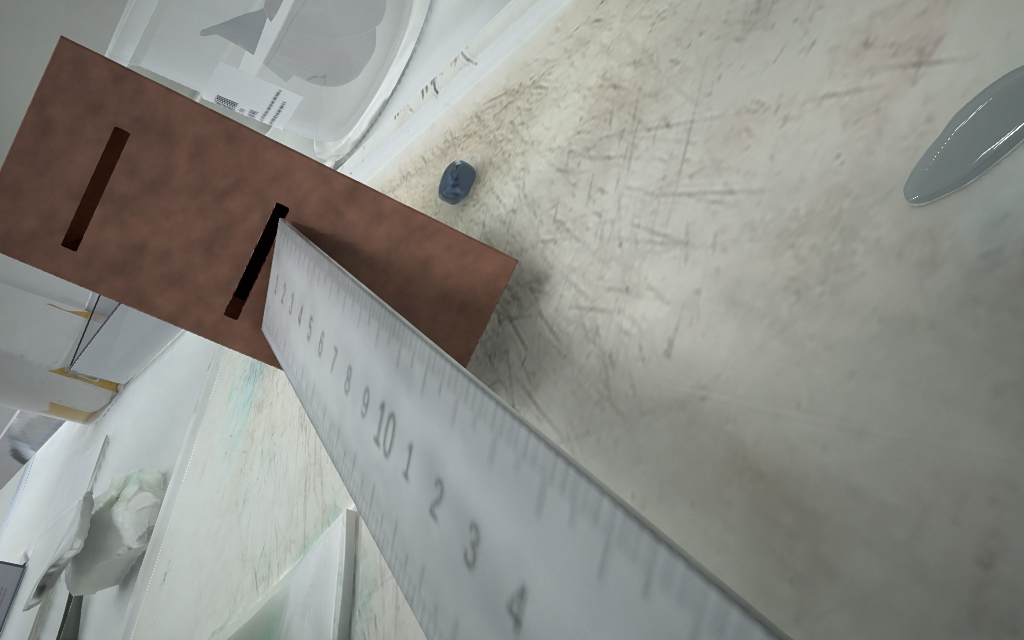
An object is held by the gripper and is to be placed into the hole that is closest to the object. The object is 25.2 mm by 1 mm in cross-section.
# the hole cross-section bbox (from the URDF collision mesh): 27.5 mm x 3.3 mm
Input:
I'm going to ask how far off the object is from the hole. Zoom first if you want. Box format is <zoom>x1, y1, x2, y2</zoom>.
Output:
<zoom>120, 160, 360, 400</zoom>
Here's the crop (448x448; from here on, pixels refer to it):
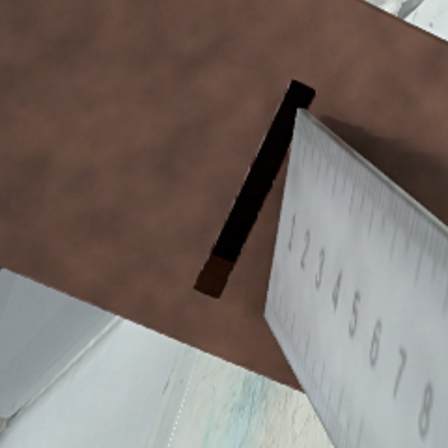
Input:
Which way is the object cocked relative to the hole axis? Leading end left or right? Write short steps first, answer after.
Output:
Leading end at (284, 213)
50 mm back along its center line: (360, 313)
If it were straight, that would be at (265, 281)
The difference has a component of 92.9 px right
At about 11.57 px/mm, that's 92.9 / 11.57 = 8.0 mm
Its rear end leans asin(8.0 / 50) = 9° that way, so its leading end points left
Answer: Left
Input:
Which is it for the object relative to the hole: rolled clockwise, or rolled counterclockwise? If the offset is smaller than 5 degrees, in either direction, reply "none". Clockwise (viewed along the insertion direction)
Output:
Counterclockwise
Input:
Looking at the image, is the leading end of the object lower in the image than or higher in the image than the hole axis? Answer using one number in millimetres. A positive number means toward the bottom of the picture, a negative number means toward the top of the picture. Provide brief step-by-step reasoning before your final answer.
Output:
Leading end at (284, 213), hole at (254, 189)
Gap along the axis ≈ 1.7 mm
Pushed straight in, it lands at (285, 212)
Its miss has a component of 23.2 px toward the bottom of the picture
Scale that way ≈ 8.44 px/mm
Offset = 23.2 / 8.44 = 2.7 mm
Answer: 2.7
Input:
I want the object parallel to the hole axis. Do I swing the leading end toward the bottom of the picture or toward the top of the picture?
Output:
Down
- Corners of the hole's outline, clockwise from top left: (291, 77), (317, 90), (218, 300), (192, 288)
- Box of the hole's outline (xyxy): [192, 77, 317, 300]
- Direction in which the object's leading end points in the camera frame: [-0.38, -0.23, 0.90]
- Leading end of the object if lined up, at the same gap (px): (253, 191)
